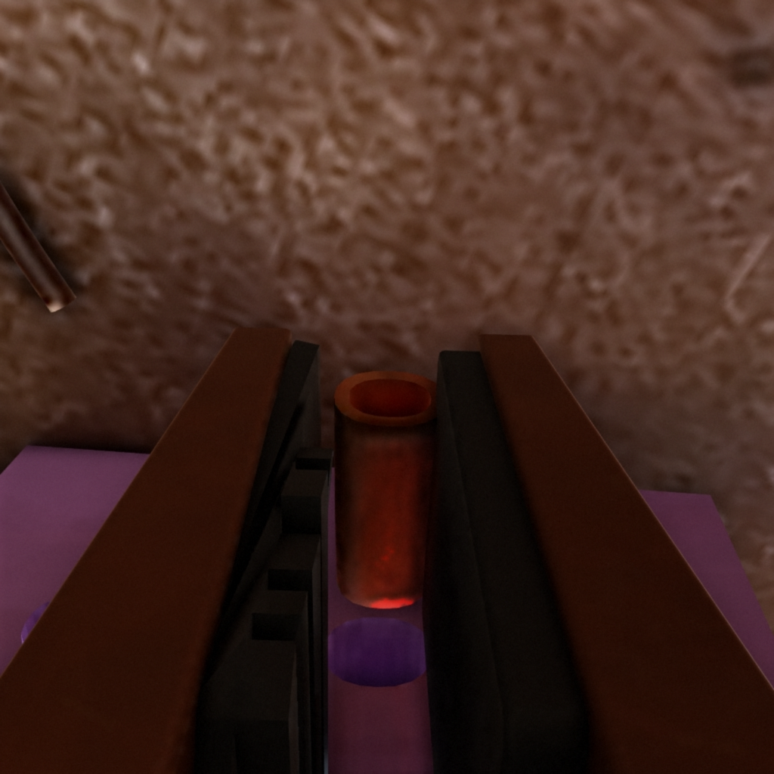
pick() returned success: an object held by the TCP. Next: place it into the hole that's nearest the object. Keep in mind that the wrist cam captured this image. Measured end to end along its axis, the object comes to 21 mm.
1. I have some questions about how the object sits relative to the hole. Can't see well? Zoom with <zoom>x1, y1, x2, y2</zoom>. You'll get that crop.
<zoom>240, 280, 710, 750</zoom>
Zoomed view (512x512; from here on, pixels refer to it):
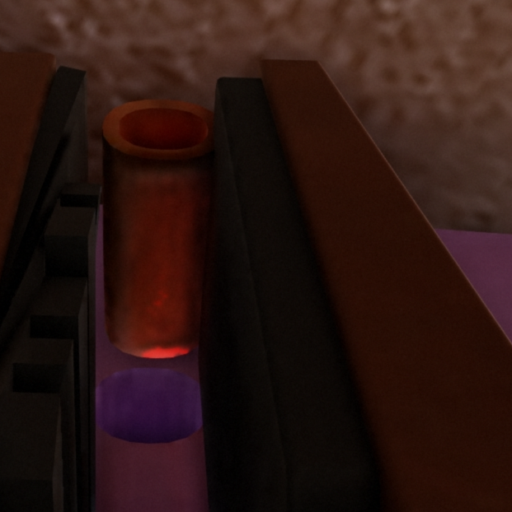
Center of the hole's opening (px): (149, 403)
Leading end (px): (155, 324)
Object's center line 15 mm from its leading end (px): (160, 189)
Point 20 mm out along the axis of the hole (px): (154, 219)
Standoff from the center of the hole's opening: 9 mm
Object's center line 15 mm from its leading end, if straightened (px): (159, 173)
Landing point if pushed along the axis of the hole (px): (152, 404)

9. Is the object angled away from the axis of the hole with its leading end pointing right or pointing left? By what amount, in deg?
0°

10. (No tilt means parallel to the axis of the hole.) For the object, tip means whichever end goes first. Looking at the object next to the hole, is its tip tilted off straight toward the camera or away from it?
Its tip is tilted off away from the camera.

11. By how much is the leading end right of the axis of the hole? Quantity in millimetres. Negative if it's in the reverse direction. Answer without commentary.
0

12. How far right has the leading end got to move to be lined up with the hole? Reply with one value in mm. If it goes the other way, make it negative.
0
